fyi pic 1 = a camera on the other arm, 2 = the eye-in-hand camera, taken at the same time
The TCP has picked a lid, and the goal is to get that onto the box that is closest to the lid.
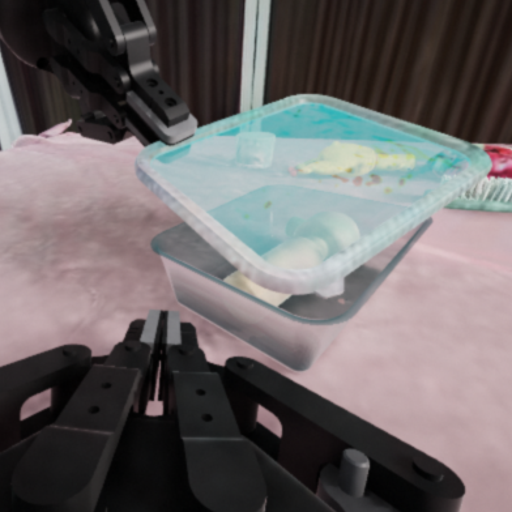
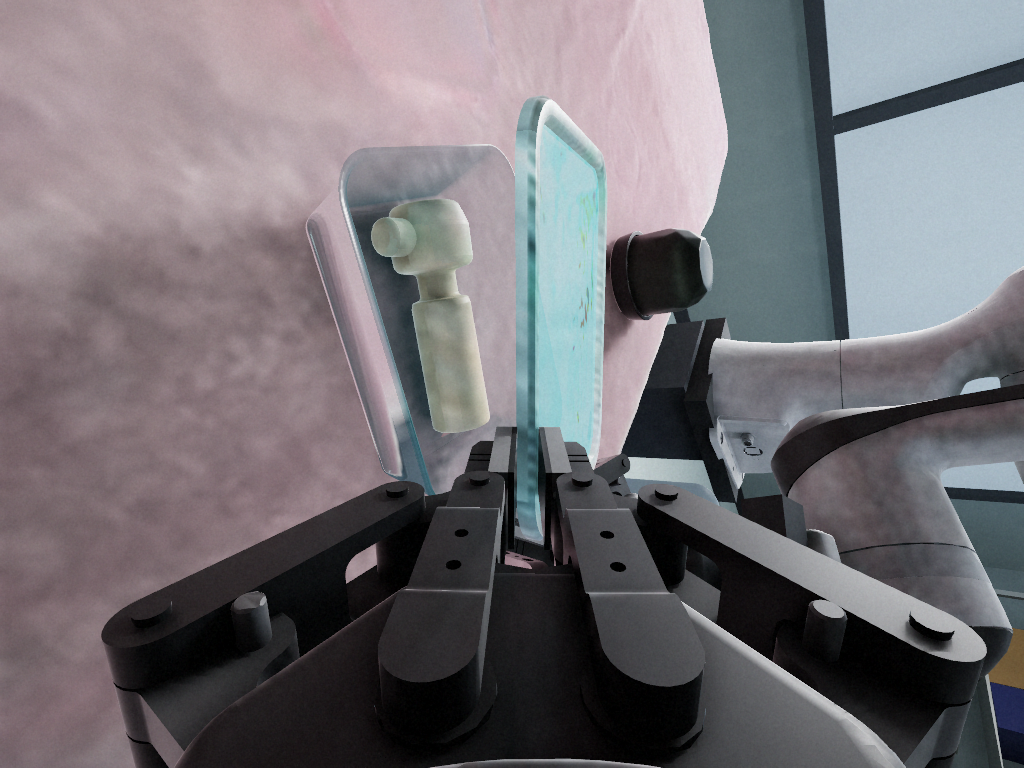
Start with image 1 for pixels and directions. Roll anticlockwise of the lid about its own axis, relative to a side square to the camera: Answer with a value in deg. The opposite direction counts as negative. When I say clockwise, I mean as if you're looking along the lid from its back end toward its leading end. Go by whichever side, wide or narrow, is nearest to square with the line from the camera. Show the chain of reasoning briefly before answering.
Across its leading end, its midline runs from (225, 125) to (424, 226)
Square to the camera, that would run from (195, 145) to (439, 191)
So it's rolled about 30° clockwise
Answer: -30
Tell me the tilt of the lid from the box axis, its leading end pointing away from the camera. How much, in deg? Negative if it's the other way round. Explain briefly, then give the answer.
If it were straight, the lid would be seen about 75° from end-on
It's seen about 61° from end-on
Its back end leans 75 - 61 = 14° nearer to the camera, so its leading end points further from the camera
Answer: 14
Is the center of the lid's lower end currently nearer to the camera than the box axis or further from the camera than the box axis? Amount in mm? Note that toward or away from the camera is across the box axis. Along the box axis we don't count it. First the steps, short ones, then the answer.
Image 1: leading end at (305, 165), box at (294, 227)
Image 2: leading end at (564, 324), box at (477, 317)
Let g be the gap along the axis, d the offset away from image 1's camera, and s the offset to the right in image 1
s ≈ 1.3 mm
In image 1 it looks 31.6 mm out along the axis: 0.91 g + 0.41 d = 31.6
In image 2 it looks 8.5 mm across the axis (down is positive): -0.85 d - 0.53 s = 8.5
Solving: g = 39.6 mm, d = -10.8 mm
Answer: nearer, 10.8 mm
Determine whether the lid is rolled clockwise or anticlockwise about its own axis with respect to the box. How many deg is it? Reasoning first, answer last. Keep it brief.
Across its leading end, its midline runs from (225, 125) to (424, 226)
Matched to the box, that would run from (216, 129) to (433, 218)
So it's rolled about 8° clockwise
Answer: clockwise, 8°
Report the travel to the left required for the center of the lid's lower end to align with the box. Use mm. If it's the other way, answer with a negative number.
1.3
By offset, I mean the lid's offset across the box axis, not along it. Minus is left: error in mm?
1.3 mm
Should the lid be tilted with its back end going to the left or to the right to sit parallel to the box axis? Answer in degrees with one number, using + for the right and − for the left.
-7
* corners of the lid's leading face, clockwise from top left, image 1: (115, 166), (306, 95), (500, 165), (303, 325)
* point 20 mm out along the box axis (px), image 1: (298, 195)
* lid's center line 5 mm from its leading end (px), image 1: (308, 157)
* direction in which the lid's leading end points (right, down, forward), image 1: [0.01, 0.70, 0.71]
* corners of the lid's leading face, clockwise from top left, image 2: (509, 58), (596, 159), (591, 455), (517, 568)
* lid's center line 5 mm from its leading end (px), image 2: (576, 325)
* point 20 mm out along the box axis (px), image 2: (513, 312)
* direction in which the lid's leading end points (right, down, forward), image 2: [-0.93, -0.05, 0.35]
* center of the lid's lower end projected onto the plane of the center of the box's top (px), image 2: (490, 334)
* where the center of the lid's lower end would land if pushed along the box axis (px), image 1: (295, 235)
